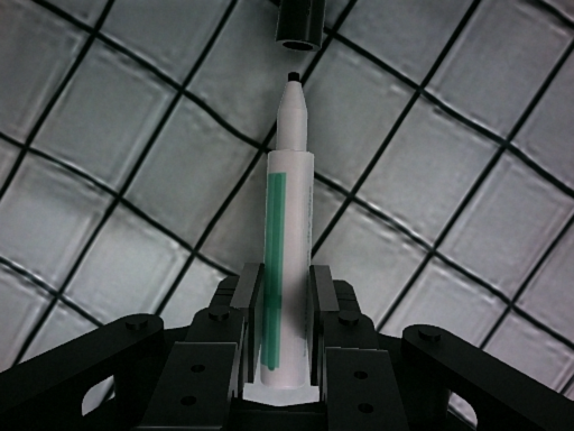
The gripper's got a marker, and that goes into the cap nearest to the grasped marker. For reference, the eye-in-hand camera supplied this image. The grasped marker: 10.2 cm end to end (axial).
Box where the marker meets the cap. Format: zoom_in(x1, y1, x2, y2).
zoom_in(220, 10, 380, 170)
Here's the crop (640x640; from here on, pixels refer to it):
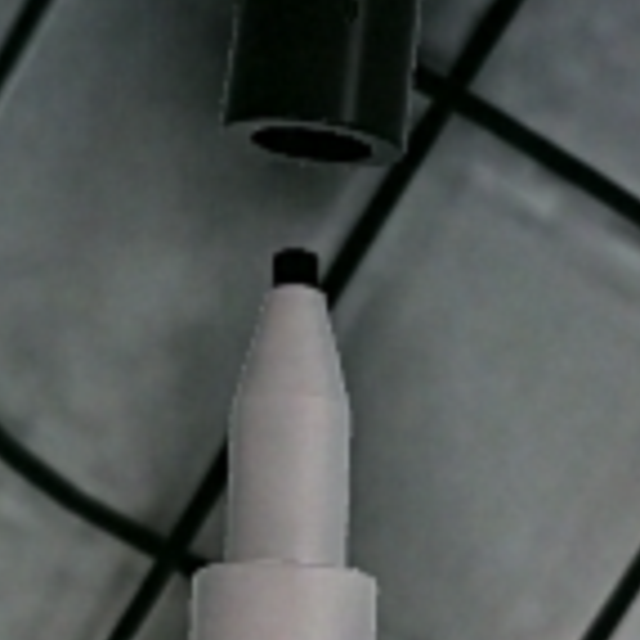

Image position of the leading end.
x=296, y=257

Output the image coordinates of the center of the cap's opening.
x=312, y=145

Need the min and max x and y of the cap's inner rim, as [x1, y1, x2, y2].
[252, 128, 371, 161]

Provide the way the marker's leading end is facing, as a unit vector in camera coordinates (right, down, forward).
[0.04, -1.00, 0.06]

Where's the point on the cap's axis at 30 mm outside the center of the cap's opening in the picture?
x=267, y=503

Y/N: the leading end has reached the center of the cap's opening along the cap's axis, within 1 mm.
No

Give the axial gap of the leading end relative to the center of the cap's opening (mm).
10 mm

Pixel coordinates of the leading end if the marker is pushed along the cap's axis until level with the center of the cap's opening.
x=310, y=139

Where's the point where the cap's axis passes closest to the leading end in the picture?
x=297, y=261

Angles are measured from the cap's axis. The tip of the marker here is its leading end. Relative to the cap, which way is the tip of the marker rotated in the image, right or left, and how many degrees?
Left, 5 degrees

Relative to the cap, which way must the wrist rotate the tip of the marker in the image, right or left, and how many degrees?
Right, 5 degrees

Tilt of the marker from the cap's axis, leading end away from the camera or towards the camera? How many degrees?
Away, 11°
